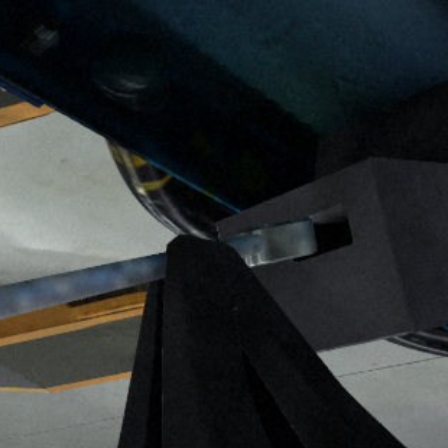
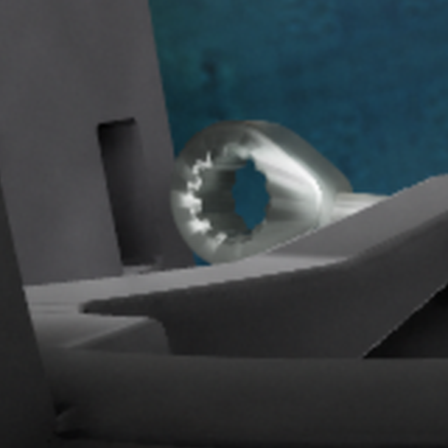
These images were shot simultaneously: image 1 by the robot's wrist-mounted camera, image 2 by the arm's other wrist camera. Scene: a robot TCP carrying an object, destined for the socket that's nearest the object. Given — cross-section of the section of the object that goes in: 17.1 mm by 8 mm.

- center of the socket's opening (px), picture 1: (318, 234)
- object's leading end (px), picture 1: (294, 236)
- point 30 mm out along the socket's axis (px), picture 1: (227, 238)
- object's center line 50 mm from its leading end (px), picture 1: (156, 269)
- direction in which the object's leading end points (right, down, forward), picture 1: [0.49, -0.10, 0.86]
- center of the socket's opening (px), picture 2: (130, 195)
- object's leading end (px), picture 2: (187, 187)
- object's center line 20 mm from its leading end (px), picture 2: (335, 203)
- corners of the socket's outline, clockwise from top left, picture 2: (95, 124), (137, 117), (164, 262), (124, 278)
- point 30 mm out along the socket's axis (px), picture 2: (357, 166)
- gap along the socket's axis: 0.8 cm
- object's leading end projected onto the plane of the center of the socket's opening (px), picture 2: (128, 194)
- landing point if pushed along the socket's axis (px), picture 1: (317, 235)
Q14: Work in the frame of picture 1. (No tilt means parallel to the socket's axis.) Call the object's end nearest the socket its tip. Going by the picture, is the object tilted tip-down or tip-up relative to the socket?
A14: tip-up
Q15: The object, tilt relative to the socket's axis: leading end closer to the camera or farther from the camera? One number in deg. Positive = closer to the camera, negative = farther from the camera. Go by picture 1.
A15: -12
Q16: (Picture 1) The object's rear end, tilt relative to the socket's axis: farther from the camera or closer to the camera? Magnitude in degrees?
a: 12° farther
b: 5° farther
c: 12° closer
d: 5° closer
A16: c
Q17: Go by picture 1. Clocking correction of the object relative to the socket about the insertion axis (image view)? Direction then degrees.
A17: CCW 8 deg
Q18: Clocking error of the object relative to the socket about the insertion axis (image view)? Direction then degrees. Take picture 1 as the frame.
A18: CW 8 deg
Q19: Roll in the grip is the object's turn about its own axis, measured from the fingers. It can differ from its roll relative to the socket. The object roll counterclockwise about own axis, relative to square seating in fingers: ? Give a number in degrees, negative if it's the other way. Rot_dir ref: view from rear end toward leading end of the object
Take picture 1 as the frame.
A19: -20
